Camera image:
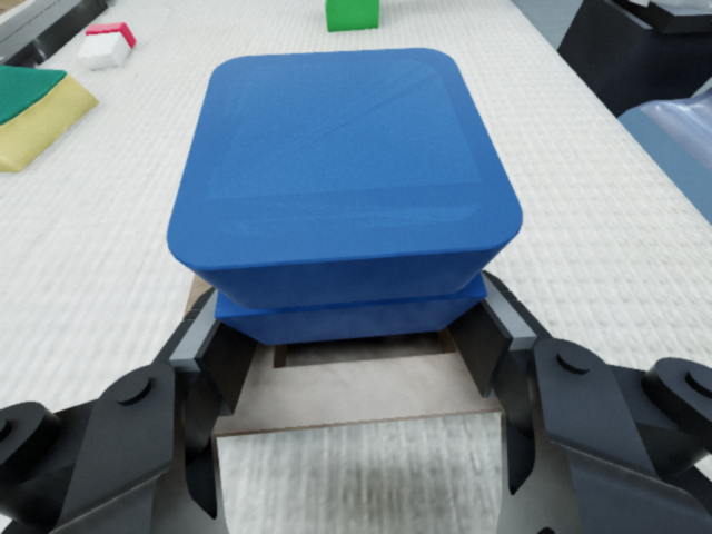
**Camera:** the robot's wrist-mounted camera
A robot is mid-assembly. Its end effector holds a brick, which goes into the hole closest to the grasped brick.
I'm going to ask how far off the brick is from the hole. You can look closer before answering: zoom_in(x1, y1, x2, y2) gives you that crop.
zoom_in(170, 30, 600, 460)
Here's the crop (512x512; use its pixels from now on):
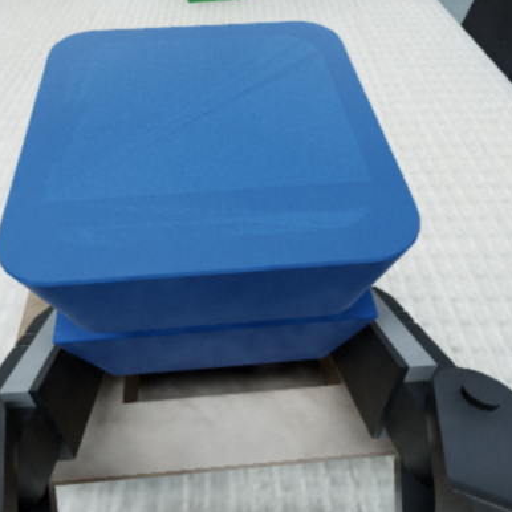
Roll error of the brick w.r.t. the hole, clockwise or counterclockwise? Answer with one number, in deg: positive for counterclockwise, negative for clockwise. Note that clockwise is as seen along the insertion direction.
0.2
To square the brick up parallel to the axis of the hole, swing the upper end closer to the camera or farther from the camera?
farther
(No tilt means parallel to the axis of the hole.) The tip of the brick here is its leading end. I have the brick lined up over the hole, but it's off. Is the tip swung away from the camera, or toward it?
Away from the camera.
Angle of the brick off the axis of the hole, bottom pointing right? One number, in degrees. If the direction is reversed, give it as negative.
-1.0
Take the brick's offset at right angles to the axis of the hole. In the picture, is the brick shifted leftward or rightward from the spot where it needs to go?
It's shifted leftward.
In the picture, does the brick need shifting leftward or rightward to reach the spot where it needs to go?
It needs shifting rightward.
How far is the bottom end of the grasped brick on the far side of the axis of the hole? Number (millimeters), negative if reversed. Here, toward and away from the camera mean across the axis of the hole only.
7
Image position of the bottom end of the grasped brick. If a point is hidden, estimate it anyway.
(212, 274)
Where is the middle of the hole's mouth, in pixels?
(223, 296)
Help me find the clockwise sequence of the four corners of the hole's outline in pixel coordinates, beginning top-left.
(136, 231), (297, 219), (341, 384), (122, 403)
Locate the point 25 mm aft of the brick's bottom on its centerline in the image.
(210, 231)
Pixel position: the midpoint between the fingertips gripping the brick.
(216, 306)
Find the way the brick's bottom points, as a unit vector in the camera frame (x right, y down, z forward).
[0.00, 0.44, 0.90]
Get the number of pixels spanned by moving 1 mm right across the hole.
2.9
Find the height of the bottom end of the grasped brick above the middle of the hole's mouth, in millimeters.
4
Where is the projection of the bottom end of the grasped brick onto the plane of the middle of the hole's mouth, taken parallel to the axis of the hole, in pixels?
(213, 279)
